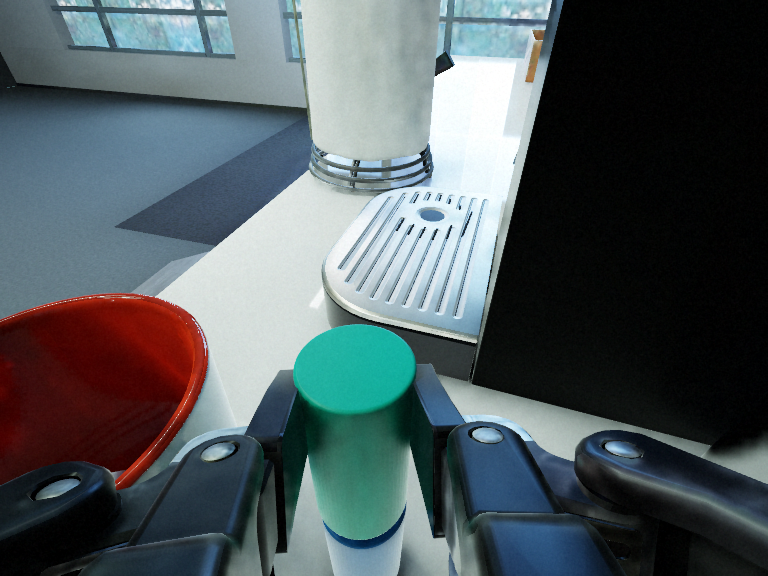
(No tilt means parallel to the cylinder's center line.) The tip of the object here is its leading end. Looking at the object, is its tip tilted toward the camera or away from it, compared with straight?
toward
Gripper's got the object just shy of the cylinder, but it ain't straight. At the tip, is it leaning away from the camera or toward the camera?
Toward
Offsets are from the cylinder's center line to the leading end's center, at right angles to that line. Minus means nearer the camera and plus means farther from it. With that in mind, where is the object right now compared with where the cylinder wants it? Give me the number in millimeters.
-0.8 mm
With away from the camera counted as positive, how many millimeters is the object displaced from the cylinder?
-0.8 mm
